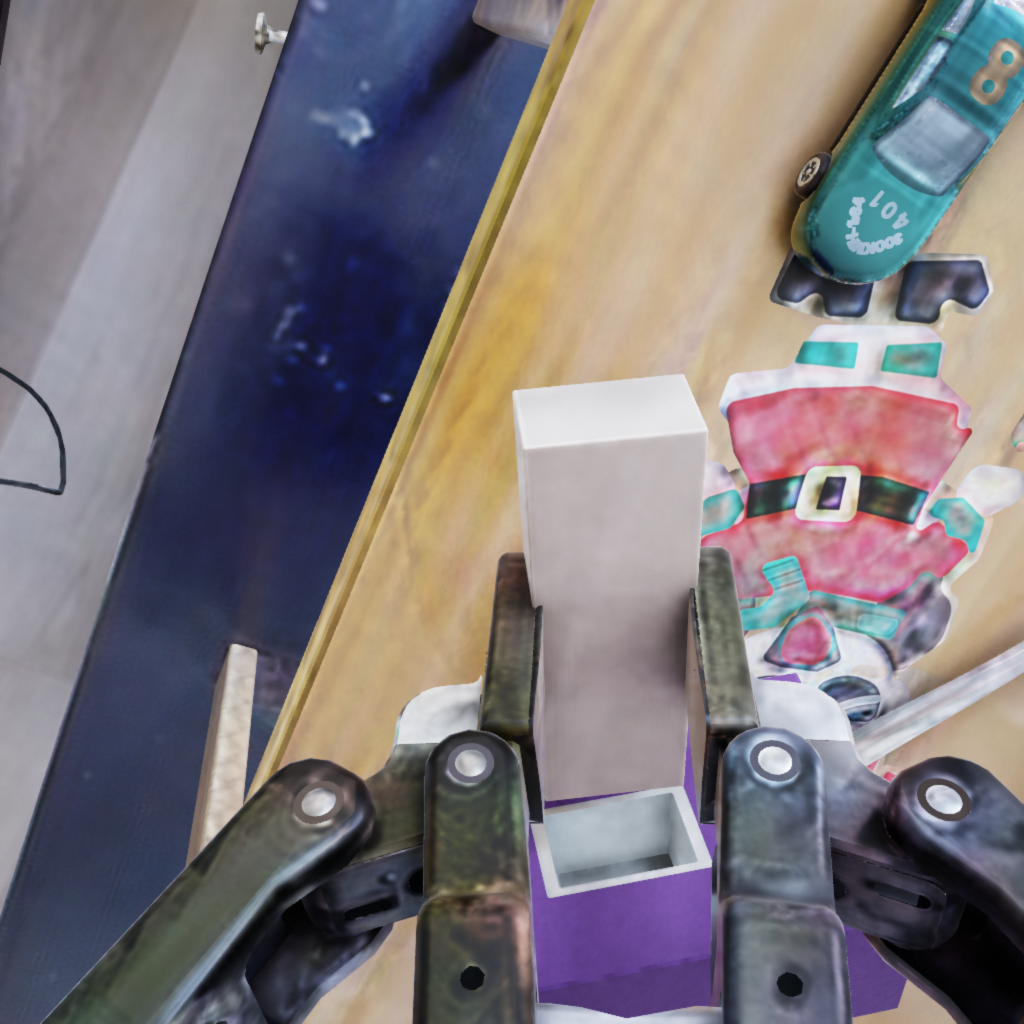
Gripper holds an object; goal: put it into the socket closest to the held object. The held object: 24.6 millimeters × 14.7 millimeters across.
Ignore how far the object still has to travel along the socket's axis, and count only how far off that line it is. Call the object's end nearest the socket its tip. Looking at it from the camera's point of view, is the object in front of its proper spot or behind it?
behind

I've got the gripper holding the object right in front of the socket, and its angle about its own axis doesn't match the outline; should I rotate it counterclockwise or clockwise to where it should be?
Rotate it 5° counterclockwise.

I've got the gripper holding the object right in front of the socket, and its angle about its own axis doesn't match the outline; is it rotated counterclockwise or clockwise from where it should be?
It's rotated 5° clockwise from where it should be.

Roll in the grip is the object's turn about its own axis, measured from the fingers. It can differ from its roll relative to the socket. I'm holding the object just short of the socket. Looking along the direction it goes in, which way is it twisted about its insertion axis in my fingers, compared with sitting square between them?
Counterclockwise

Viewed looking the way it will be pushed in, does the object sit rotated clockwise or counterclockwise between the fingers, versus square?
counterclockwise

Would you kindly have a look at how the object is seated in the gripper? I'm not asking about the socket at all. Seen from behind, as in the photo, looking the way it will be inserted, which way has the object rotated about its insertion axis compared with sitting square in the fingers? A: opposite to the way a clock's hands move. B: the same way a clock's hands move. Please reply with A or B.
A

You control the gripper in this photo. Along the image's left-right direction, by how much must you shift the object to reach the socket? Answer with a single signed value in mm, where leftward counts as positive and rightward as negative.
-1.9 mm

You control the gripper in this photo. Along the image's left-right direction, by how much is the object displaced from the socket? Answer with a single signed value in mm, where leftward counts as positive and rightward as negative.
+1.9 mm
